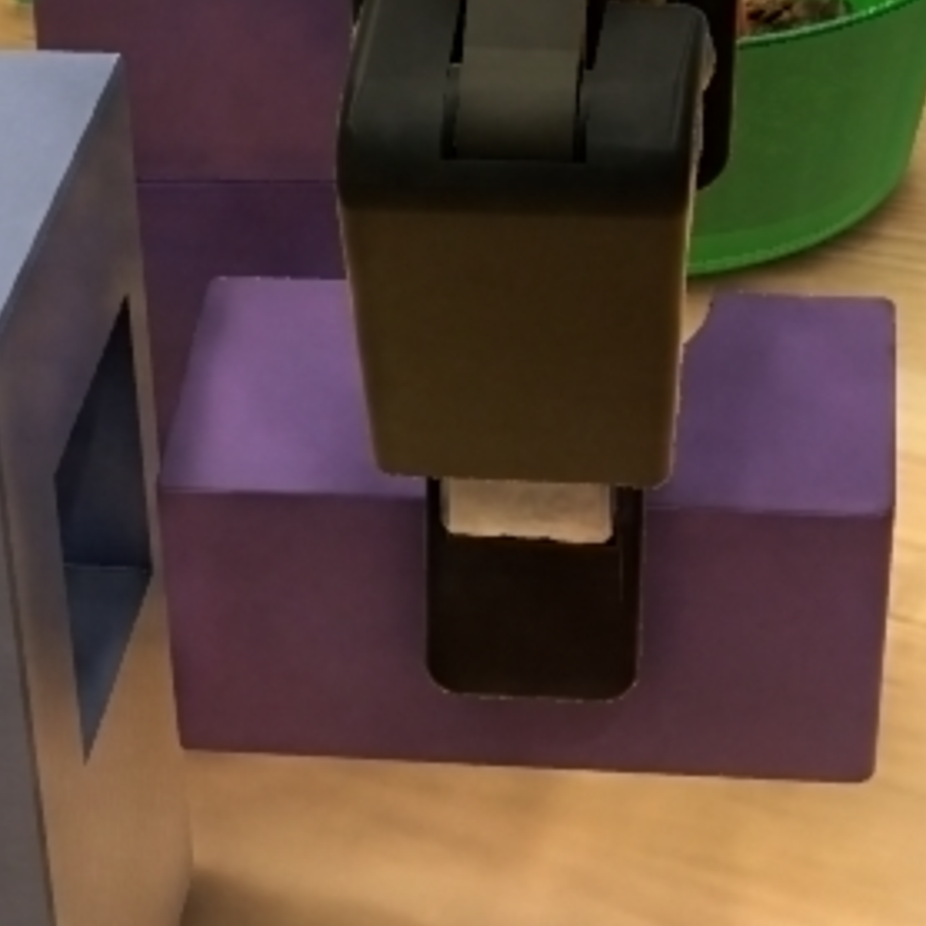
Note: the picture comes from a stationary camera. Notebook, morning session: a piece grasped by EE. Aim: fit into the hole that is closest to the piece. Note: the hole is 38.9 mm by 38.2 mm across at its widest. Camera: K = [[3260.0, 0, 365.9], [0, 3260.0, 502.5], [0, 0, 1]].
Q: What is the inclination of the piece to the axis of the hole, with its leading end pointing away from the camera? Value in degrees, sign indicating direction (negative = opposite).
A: -1
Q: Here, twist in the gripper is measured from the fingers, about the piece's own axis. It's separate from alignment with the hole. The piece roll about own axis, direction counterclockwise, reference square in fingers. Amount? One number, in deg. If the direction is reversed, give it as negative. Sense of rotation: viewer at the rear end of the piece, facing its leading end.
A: 6
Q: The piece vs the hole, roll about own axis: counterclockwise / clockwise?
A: Counterclockwise
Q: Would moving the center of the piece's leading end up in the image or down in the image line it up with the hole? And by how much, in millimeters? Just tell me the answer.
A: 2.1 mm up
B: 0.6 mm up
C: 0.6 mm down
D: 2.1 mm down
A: D
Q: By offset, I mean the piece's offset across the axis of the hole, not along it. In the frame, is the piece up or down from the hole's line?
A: It's up from the line in the frame.
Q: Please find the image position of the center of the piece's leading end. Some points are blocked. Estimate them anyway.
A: (191, 511)
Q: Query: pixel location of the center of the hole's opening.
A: (106, 526)
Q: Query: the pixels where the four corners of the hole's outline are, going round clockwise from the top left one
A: (127, 289), (152, 571), (85, 770), (53, 474)
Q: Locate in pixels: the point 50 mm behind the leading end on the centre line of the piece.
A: (642, 531)
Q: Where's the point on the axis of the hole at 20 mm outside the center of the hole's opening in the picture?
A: (283, 535)
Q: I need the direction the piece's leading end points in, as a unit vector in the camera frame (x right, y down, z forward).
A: [-0.99, -0.04, 0.12]
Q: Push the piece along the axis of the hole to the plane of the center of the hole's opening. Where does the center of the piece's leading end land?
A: (108, 507)
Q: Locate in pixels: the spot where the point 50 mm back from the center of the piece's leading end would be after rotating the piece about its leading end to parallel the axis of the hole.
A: (642, 534)
